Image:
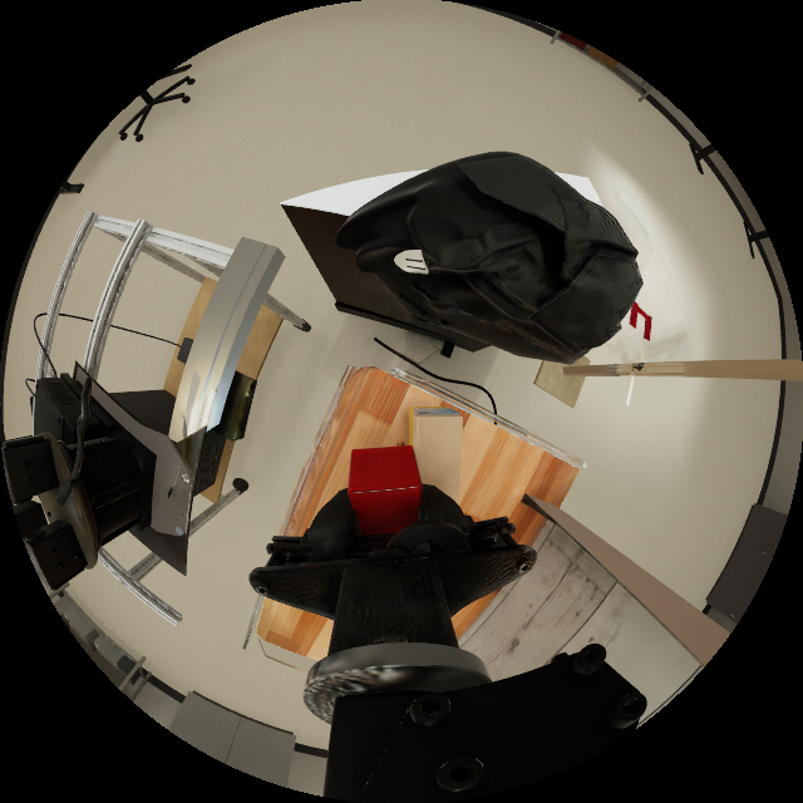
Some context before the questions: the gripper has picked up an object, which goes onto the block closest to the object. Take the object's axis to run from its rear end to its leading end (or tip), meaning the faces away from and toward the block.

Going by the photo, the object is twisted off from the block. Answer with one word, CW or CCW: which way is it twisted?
CCW
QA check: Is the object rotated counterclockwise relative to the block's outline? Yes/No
Yes
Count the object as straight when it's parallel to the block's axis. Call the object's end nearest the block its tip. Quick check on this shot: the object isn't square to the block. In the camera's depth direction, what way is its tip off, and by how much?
Toward the camera, 21.9°
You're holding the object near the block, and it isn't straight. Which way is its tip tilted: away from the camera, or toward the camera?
toward
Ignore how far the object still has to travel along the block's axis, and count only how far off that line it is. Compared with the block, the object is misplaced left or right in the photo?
Left
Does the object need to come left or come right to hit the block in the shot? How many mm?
Right, 33.2 mm
